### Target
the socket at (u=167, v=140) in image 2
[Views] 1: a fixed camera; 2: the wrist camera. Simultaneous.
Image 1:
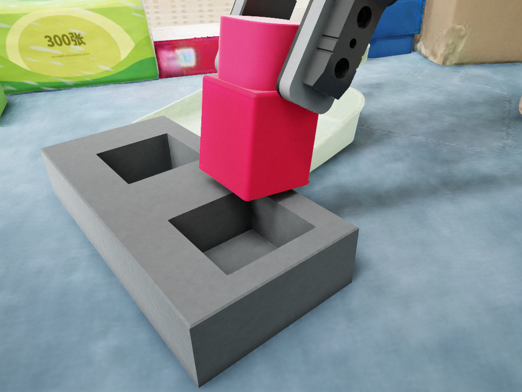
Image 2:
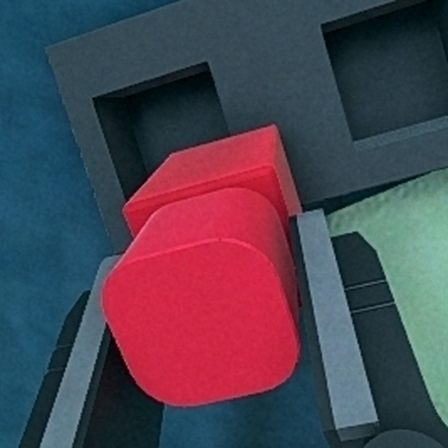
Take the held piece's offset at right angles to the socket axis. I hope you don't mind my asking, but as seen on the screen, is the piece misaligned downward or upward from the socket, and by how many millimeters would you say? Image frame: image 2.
Downward, 14 mm
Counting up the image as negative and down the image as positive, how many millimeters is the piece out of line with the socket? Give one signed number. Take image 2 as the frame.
+14 mm
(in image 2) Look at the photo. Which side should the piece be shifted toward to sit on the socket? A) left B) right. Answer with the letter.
A
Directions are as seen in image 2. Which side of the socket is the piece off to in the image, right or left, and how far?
Right, 22 mm
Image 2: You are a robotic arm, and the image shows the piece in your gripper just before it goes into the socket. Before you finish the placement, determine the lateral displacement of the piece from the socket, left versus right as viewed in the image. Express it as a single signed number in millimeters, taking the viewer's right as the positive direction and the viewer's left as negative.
+22 mm
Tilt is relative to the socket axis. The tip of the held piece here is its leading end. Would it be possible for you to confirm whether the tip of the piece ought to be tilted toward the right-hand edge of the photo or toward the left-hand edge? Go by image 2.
It ought to be tilted toward the right-hand edge.
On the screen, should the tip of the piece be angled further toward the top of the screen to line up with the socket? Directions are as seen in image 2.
No
